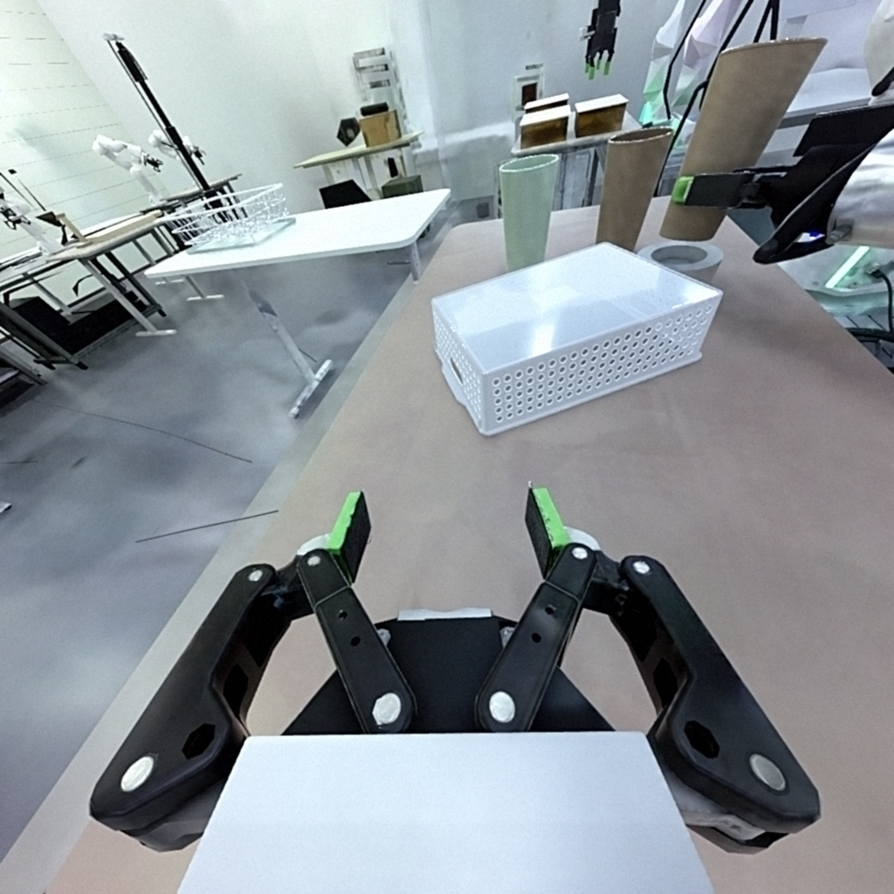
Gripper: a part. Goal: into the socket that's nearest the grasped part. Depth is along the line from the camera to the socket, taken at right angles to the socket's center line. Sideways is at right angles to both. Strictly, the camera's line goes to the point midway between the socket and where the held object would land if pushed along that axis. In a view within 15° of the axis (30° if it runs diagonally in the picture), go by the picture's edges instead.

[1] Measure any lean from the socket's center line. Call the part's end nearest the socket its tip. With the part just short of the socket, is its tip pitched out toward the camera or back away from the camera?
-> Out toward the camera

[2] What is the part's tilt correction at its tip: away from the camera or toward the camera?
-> The tip needs 9° away from the camera.

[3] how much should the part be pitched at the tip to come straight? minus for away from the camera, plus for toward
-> -9°

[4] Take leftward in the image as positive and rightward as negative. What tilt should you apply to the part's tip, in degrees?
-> -4°
